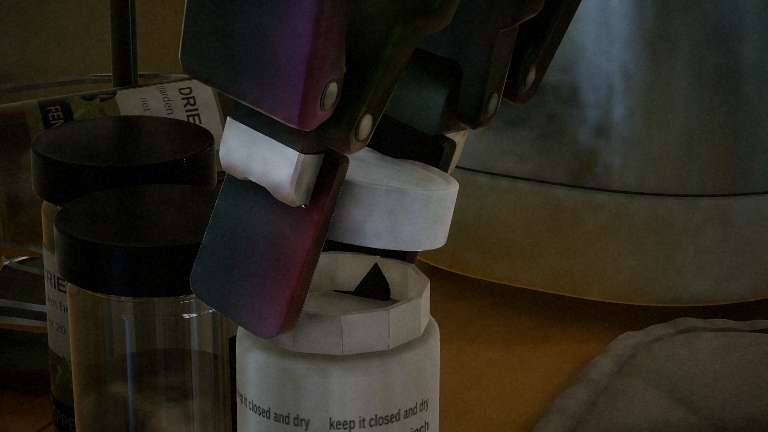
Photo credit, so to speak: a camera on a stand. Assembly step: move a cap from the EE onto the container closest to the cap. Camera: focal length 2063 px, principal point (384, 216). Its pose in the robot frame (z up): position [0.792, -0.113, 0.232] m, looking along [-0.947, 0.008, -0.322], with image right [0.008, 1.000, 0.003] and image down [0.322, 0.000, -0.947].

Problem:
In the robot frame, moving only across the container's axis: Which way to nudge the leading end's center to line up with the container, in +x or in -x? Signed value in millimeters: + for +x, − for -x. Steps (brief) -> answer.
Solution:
Move right ≈ -0.7 mm, along [-0.01, 1.00, 0.00]
Move away from the camera ≈ 0.5 mm, along [-1.00, -0.01, 0.00]
x: -0.7 × -0.01 + 0.5 × -1.0 = -0.5 mm
Answer: -0.5

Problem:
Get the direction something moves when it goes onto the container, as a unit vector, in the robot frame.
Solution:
[0.00, 0.00, -1.00]

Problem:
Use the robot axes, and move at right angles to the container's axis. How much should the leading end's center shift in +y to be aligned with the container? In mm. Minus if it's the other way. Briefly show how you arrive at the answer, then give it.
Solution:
Move right ≈ -0.7 mm, along [-0.01, 1.00, 0.00]
Move away from the camera ≈ 0.5 mm, along [-1.00, -0.01, 0.00]
y: -0.7 × 1.0 + 0.5 × -0.01 = -0.7 mm
Answer: -0.7

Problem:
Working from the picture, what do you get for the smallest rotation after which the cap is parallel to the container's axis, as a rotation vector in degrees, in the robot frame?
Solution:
[12, 7, 0]

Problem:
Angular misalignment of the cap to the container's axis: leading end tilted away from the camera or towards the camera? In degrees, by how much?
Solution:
towards, 7°

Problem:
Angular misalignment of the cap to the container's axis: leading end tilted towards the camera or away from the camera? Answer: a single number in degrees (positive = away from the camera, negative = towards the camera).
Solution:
-7

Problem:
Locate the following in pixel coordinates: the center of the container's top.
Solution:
(338, 282)

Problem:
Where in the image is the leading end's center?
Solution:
(341, 219)

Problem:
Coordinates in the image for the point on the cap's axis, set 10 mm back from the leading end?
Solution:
(351, 170)

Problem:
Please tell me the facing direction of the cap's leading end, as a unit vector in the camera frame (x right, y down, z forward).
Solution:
[-0.21, 0.96, 0.19]

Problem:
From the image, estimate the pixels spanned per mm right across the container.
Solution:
5.1

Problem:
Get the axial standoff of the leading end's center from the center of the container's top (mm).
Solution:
13.1 mm

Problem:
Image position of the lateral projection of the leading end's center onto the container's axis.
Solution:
(337, 218)

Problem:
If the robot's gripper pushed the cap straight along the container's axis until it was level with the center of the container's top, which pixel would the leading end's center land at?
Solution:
(341, 283)

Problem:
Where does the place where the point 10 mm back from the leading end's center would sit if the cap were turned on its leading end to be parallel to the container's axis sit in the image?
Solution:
(340, 170)

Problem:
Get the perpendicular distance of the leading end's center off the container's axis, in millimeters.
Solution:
0.8 mm
